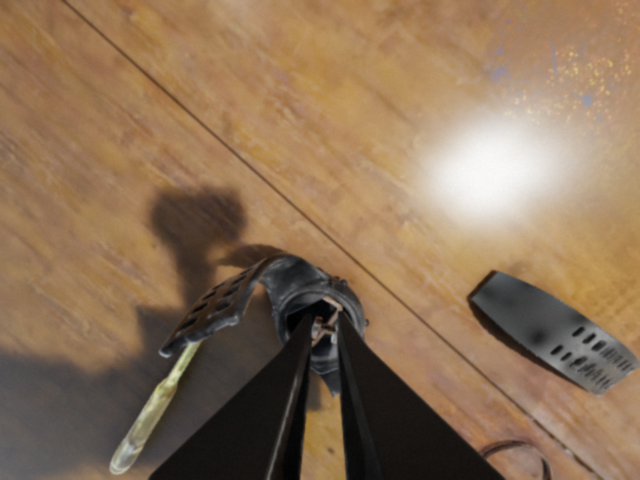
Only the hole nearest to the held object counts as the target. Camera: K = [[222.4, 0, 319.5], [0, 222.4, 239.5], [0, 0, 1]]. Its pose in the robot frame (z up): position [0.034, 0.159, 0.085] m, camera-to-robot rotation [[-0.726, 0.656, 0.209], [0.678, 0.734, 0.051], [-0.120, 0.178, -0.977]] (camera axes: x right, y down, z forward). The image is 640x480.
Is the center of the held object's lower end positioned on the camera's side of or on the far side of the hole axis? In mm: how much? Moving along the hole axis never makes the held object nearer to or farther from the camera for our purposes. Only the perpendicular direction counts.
3.6 mm to the camera's side
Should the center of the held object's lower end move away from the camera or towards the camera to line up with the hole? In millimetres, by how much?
3.6 mm away
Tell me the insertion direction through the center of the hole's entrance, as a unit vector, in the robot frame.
[0.00, 0.00, -1.00]
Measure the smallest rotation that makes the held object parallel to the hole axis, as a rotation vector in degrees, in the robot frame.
[19, -11, 0]
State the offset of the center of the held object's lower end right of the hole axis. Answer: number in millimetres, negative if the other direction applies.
4.3
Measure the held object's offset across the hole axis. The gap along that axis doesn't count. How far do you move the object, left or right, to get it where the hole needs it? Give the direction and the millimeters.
4.3 mm left
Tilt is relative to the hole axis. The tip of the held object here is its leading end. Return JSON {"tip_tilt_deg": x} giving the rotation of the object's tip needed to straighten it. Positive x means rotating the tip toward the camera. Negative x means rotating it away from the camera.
{"tip_tilt_deg": -21}
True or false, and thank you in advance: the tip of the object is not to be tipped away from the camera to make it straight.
False
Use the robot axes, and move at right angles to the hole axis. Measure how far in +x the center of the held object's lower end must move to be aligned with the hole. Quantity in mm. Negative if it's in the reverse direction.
5.4
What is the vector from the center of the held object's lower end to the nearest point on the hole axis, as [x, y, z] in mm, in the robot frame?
[5.4, -1.3, 0.0]
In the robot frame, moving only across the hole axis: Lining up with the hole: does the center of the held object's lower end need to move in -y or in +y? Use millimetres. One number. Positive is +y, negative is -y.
-1.3
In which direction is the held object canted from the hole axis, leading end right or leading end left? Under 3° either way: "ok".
Left
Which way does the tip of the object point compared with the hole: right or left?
Left
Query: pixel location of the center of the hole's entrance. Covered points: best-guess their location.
(317, 327)
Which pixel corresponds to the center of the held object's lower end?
(326, 327)
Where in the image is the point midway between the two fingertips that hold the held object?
(324, 323)
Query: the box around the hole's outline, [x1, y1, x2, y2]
[283, 294, 353, 359]
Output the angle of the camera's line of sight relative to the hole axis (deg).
33
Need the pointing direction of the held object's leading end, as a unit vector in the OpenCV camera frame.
[0.03, -0.53, 0.85]
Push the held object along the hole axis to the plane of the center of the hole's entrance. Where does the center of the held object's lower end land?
(327, 323)
